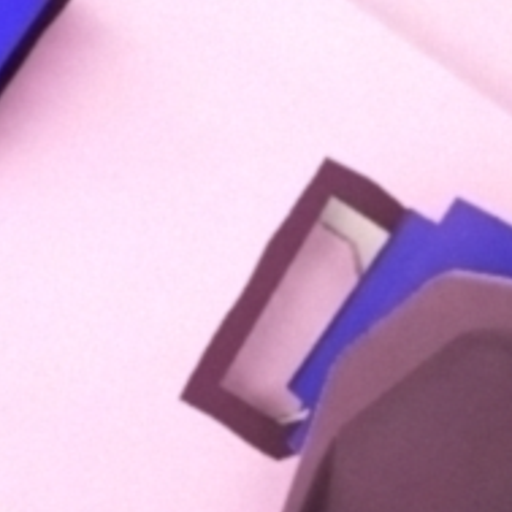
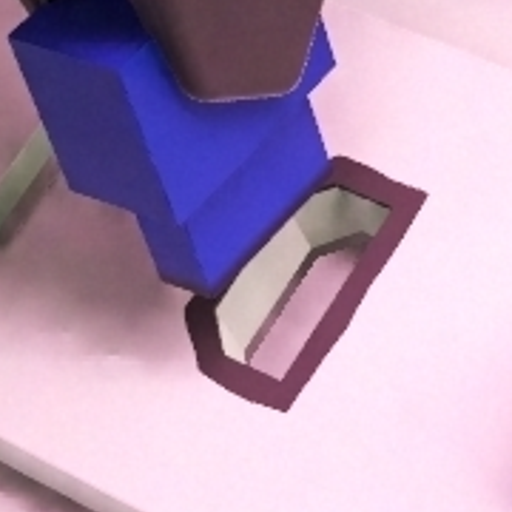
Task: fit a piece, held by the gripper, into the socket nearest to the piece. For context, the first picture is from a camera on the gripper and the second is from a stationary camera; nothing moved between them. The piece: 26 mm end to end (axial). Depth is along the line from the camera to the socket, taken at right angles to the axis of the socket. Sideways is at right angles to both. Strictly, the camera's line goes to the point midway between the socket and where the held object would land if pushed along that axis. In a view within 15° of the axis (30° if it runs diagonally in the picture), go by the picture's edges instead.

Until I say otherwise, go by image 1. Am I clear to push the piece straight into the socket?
No. Swing the piece's rear end 18° up in the image and 4° away from the camera, pivoting on its leading end. Shift the piece 1.2 mm up in the image and 2.1 mm towards the camera. Then slide it straight in.
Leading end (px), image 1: (386, 321)
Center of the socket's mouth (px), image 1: (325, 317)
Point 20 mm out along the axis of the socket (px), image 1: (417, 299)
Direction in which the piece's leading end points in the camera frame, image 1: [-0.43, -0.10, 0.90]
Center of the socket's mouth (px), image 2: (292, 272)
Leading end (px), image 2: (239, 223)
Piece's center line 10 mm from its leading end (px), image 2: (206, 132)
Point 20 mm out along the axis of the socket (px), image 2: (219, 153)
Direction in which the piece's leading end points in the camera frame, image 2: [0.25, 0.74, 0.63]
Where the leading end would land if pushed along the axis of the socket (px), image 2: (267, 267)
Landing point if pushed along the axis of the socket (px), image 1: (351, 327)
